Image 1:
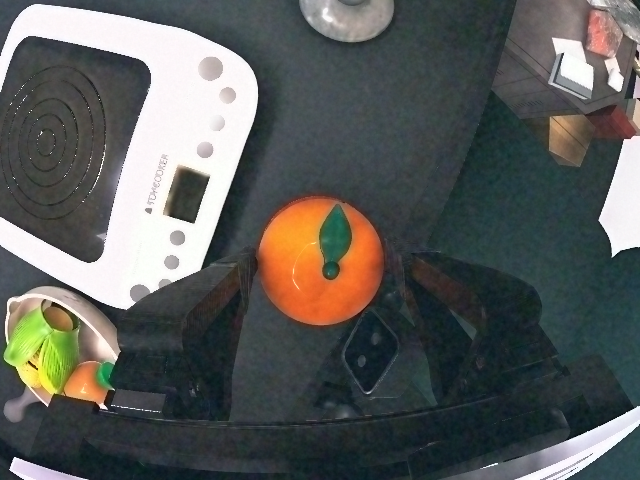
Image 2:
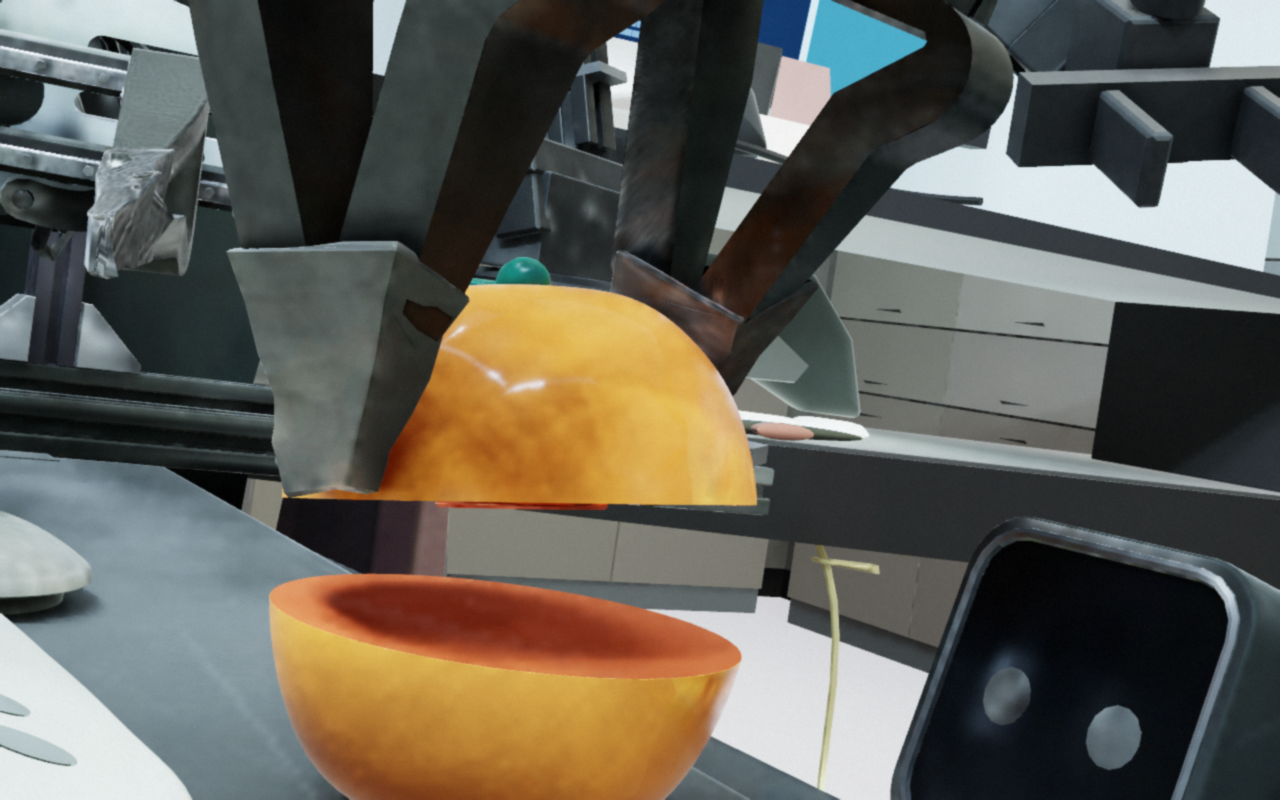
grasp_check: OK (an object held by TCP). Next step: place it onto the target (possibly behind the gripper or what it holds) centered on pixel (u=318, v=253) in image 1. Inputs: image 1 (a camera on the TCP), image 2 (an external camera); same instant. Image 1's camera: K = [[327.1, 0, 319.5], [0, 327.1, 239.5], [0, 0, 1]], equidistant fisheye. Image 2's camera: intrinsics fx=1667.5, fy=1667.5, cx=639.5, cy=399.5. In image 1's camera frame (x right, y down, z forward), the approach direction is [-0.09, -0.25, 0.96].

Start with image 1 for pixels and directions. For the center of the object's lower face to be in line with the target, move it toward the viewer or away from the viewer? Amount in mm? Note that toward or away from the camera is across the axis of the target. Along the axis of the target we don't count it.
0 mm
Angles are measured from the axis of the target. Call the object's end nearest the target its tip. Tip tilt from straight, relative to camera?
8° away from the camera.
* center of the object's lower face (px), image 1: (320, 261)
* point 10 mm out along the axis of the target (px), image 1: (319, 259)
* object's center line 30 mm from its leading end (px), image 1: (328, 274)
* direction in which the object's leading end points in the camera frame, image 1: [-0.10, -0.10, 0.99]
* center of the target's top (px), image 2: (508, 620)
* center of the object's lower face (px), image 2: (521, 508)
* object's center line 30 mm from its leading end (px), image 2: (526, 273)
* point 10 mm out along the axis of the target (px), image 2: (519, 543)
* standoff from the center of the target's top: 14 mm
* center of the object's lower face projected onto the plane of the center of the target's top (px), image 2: (505, 619)
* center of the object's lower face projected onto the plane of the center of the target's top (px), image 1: (317, 253)
